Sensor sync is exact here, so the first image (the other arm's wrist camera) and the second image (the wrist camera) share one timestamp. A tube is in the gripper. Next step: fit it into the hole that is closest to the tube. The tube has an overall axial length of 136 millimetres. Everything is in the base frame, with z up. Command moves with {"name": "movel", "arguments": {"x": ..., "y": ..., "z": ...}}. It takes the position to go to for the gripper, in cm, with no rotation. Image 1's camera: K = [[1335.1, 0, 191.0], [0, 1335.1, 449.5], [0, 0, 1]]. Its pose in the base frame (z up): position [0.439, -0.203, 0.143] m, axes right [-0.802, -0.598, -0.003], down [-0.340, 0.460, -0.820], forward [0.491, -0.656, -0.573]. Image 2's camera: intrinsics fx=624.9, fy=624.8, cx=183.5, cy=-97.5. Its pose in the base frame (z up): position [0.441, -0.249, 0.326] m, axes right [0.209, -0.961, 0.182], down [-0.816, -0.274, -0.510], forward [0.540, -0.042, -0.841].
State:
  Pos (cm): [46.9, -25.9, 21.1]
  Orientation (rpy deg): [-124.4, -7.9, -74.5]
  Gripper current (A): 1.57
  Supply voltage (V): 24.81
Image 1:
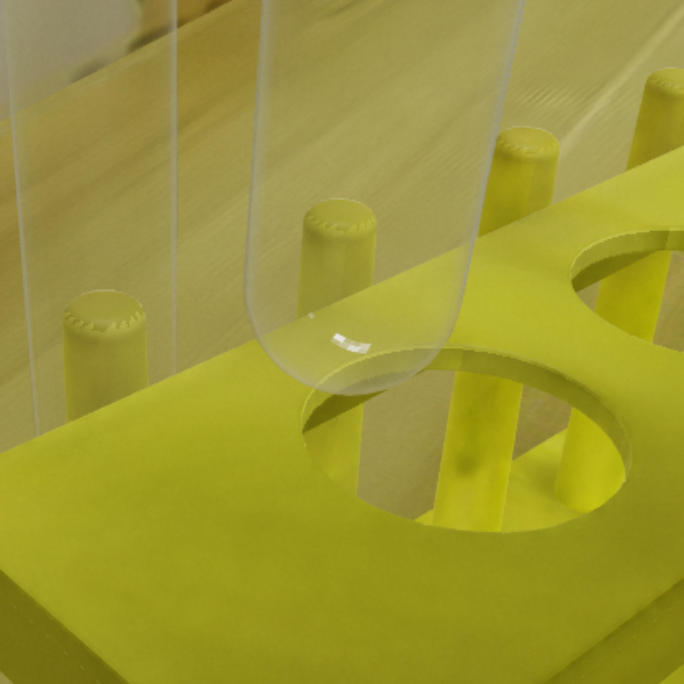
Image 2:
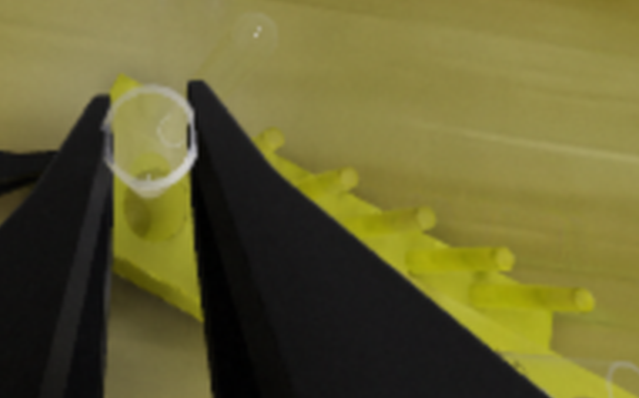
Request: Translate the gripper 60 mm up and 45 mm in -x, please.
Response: {"name": "movel", "arguments": {"x": 42.4, "y": -25.9, "z": 27.1}}

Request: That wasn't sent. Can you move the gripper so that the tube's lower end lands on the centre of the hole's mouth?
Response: {"name": "movel", "arguments": {"x": 46.1, "y": -26.4, "z": 20.6}}
